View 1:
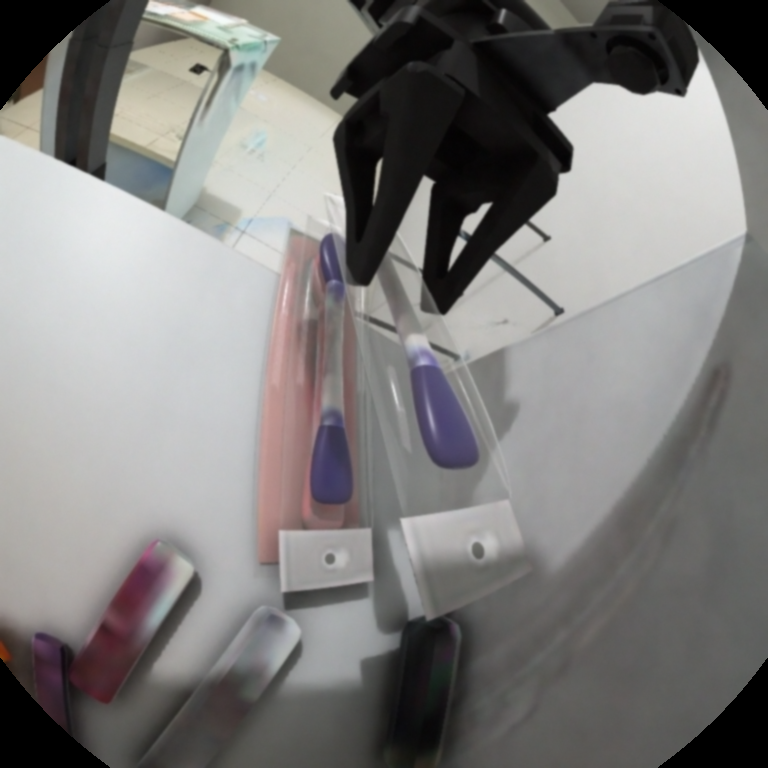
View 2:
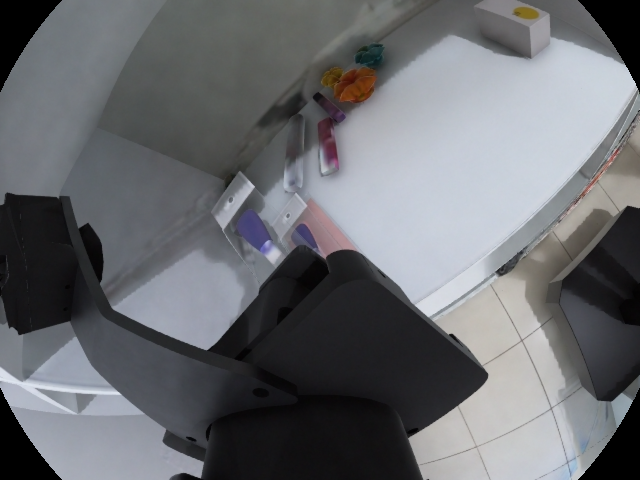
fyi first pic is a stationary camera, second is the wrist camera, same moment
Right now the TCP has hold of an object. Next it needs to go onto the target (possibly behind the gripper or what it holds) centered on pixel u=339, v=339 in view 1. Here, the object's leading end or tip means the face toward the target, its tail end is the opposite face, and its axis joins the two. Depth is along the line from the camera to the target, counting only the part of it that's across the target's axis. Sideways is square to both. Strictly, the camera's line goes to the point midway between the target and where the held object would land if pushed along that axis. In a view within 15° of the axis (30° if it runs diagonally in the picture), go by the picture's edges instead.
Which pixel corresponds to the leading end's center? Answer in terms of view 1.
[395, 323]
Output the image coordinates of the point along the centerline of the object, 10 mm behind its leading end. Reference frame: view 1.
[411, 304]
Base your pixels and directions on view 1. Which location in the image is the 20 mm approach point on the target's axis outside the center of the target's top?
[364, 319]
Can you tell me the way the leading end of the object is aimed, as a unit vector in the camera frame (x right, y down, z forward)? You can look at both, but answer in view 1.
[-0.53, 0.57, 0.63]
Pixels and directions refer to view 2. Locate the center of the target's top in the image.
[336, 288]
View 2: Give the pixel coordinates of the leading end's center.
[294, 274]
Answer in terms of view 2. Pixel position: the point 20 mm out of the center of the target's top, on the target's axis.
[320, 286]
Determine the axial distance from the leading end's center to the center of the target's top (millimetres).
36.9
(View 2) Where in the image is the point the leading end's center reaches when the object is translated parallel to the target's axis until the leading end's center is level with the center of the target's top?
[327, 279]
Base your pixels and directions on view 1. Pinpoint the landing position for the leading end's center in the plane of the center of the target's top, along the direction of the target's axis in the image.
[342, 359]
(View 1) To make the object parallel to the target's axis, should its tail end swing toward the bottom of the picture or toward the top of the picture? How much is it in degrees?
14° down
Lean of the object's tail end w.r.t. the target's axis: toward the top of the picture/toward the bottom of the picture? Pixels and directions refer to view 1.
up
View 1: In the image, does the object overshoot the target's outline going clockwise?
No.
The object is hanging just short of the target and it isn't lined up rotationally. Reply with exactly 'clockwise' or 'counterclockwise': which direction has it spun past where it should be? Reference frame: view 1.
counterclockwise
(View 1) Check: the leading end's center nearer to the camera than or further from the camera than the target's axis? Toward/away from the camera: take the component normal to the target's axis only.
nearer
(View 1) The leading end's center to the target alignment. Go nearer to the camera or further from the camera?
further
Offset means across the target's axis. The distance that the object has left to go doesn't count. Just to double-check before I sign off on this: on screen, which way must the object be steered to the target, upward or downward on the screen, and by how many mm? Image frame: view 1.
Upward, 8.6 mm
